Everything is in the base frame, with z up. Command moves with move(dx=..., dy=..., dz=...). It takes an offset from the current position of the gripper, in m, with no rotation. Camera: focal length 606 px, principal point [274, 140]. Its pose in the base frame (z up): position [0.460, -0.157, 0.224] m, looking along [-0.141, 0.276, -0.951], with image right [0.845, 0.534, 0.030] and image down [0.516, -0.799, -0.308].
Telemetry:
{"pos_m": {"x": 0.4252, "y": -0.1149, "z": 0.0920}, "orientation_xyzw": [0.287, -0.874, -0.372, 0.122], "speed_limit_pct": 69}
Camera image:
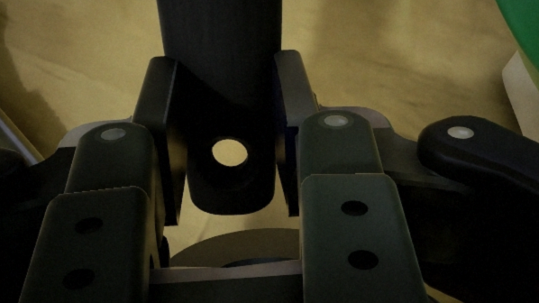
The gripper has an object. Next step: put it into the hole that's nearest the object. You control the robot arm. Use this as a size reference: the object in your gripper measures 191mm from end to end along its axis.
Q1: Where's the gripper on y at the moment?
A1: -0.1149
